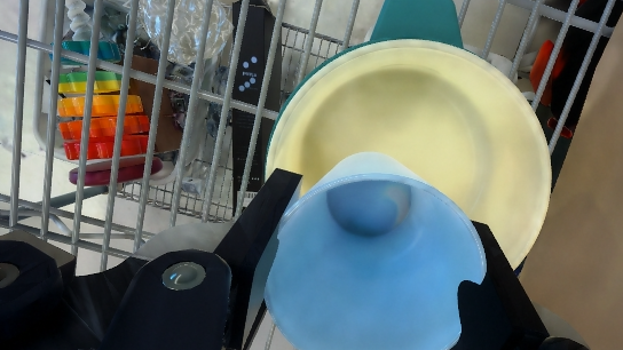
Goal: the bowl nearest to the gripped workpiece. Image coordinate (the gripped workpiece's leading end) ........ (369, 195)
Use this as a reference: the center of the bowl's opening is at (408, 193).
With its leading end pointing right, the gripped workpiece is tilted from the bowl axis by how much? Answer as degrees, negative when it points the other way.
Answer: 0
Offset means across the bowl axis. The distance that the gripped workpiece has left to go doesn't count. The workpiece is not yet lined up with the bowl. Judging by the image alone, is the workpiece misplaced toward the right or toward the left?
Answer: Toward the left
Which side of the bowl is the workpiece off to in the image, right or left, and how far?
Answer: Left, 16.7 mm
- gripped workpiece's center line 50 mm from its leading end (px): (372, 249)
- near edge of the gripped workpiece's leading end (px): (356, 152)
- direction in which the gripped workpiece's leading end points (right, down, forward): [-0.01, -0.22, 0.97]
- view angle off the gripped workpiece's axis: 17°
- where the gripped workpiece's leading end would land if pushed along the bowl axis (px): (369, 194)
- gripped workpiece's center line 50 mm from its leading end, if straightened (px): (371, 249)
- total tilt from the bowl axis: 0°
